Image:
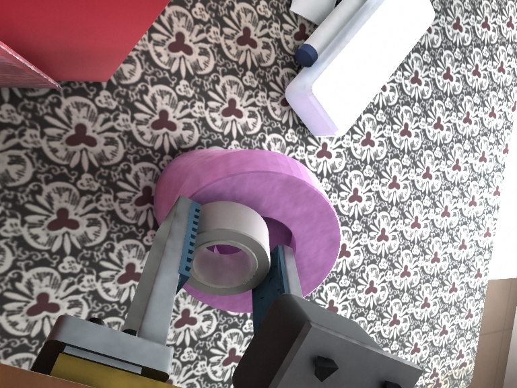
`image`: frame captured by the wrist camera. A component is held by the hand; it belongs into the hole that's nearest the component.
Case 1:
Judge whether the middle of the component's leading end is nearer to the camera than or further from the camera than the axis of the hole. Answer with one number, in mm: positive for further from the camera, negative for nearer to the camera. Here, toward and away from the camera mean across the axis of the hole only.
-14.0

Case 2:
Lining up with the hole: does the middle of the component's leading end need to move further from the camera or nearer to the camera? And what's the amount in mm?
14.0 mm further

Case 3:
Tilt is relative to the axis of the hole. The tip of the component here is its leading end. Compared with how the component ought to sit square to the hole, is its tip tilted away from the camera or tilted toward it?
Toward it

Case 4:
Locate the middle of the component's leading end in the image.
(225, 235)

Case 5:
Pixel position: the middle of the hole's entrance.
(255, 250)

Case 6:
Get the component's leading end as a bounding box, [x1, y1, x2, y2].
[181, 200, 268, 265]

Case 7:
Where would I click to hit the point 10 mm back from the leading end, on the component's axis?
(223, 250)

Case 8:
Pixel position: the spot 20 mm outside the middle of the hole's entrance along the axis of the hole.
(259, 279)

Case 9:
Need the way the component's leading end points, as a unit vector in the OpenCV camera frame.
[-0.02, -0.58, 0.81]

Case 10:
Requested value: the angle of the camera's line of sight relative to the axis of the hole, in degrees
38

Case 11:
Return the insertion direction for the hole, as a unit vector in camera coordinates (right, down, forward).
[-0.10, -0.48, 0.87]

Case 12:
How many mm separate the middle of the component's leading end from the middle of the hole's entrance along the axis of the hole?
4.2 mm

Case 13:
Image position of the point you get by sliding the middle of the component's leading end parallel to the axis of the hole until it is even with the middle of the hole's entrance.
(224, 230)
